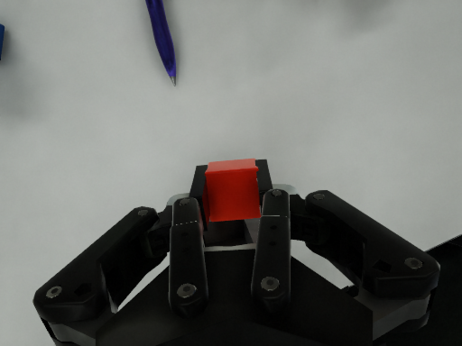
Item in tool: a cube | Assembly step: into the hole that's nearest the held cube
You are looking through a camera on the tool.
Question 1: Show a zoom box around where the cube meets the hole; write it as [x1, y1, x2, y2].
[140, 110, 350, 320]
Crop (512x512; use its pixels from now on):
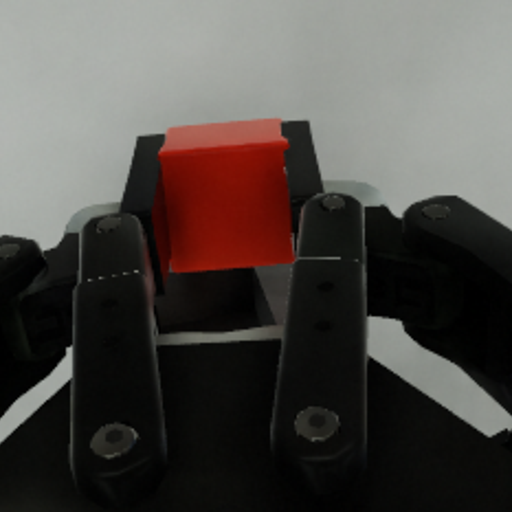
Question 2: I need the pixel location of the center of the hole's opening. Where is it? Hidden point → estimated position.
(197, 302)
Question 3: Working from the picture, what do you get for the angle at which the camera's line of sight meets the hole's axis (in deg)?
57
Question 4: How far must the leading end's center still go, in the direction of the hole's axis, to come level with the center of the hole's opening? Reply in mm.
19.1 mm
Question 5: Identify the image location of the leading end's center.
(235, 248)
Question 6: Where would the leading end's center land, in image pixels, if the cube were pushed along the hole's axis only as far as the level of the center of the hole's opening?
(241, 313)
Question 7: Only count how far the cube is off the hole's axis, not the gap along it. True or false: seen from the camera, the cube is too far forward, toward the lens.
True
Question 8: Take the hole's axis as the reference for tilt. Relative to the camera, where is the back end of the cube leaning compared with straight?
Away from the camera
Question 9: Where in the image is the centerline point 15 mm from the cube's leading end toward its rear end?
(229, 190)
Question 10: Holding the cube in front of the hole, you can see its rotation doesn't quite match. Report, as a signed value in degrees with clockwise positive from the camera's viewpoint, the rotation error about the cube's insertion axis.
+10 degrees
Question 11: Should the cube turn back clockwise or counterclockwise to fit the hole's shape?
counterclockwise
